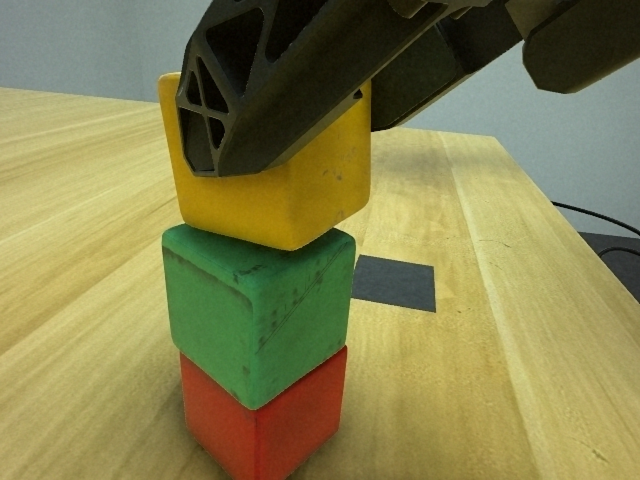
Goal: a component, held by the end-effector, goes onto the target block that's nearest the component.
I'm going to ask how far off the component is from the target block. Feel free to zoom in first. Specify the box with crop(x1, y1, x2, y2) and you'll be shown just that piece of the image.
crop(110, 0, 500, 390)
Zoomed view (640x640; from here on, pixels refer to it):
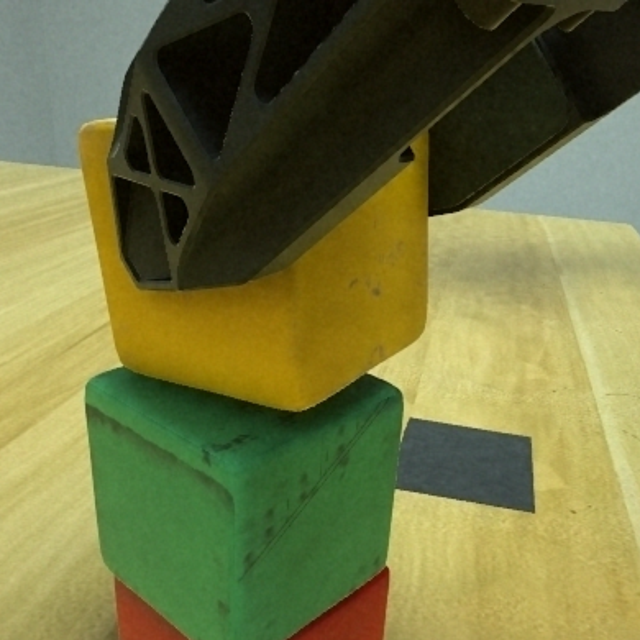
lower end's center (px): (278, 352)
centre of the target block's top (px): (247, 381)
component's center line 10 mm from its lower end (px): (274, 298)
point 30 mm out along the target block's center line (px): (248, 204)
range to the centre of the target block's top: 12.3 cm
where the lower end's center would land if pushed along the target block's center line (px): (278, 368)
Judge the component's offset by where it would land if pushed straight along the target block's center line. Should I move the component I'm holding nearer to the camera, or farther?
I should move it nearer.
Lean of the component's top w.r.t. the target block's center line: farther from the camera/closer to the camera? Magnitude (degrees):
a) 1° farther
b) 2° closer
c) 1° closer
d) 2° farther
d
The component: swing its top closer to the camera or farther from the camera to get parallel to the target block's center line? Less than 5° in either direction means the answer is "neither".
neither
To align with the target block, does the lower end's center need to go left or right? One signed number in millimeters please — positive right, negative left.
-5
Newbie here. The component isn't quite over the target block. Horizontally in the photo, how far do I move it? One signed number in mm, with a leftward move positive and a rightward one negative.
+5 mm
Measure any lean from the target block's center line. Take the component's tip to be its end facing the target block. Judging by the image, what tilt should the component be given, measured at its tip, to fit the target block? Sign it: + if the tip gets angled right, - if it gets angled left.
-6°
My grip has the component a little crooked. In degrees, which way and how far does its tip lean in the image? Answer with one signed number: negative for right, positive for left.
-6°
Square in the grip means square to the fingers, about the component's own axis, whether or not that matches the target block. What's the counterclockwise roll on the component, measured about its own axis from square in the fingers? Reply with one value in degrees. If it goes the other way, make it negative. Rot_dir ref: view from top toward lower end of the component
5
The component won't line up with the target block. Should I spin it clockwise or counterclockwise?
Spin it 8° clockwise.
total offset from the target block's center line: 8 mm
